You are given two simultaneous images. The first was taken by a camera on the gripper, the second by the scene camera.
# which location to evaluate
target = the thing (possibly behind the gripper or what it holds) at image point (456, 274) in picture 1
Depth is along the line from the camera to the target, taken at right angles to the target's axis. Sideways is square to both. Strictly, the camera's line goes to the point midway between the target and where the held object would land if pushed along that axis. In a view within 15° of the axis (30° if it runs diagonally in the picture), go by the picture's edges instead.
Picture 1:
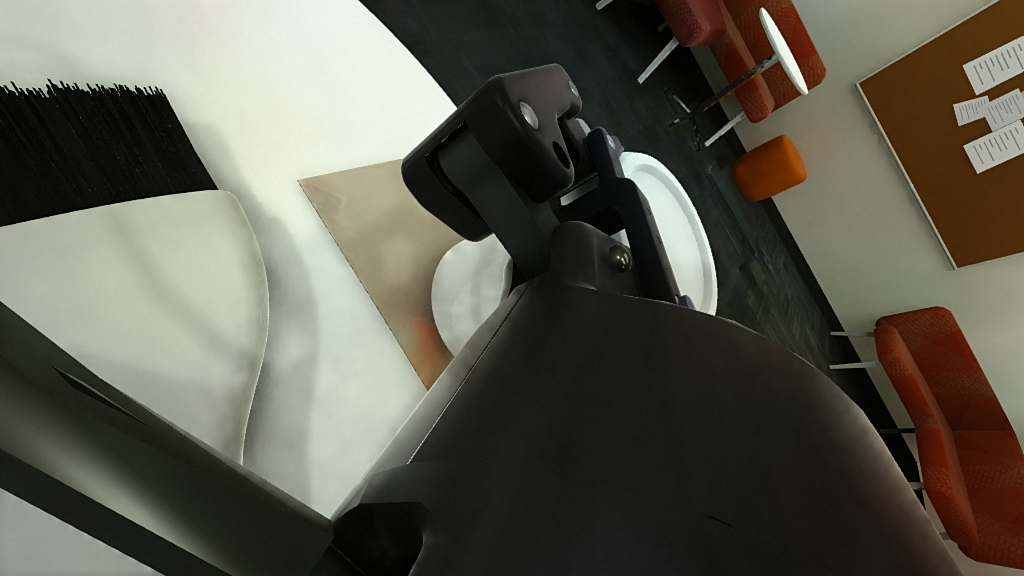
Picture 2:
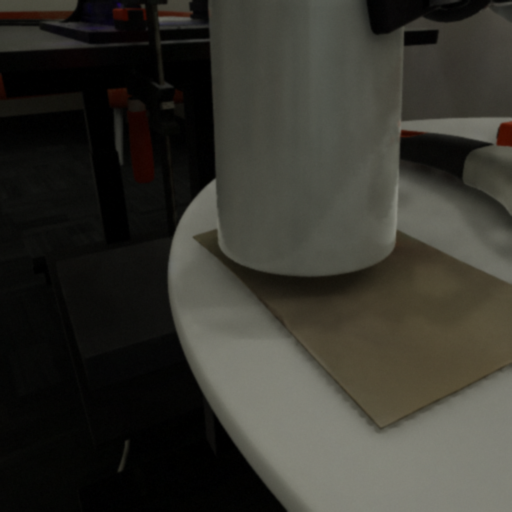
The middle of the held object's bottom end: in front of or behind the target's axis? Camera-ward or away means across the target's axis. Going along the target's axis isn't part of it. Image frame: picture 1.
behind
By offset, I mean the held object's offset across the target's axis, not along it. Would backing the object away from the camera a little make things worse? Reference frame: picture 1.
Yes
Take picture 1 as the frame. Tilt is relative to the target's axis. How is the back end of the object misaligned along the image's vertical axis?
Tilted down
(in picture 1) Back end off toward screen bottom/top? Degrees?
Toward screen bottom, 3°
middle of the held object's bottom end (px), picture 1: (494, 306)
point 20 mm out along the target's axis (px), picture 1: (473, 263)
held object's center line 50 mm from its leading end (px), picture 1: (548, 286)
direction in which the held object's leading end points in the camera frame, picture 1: [-0.63, 0.26, 0.73]
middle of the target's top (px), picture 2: (351, 271)
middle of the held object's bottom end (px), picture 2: (304, 239)
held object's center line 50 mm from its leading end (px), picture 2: (305, 143)
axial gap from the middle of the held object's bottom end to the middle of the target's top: 7 mm
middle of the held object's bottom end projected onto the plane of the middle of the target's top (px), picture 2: (304, 251)
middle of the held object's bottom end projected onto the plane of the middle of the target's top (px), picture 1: (487, 309)
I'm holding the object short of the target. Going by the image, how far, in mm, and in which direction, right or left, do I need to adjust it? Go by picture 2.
25 mm, right
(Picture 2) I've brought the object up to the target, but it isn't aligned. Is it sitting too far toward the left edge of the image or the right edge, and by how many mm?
The left edge, 25 mm
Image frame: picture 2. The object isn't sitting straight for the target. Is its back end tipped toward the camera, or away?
Away
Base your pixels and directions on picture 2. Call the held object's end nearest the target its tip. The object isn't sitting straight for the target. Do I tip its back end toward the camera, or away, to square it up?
Toward
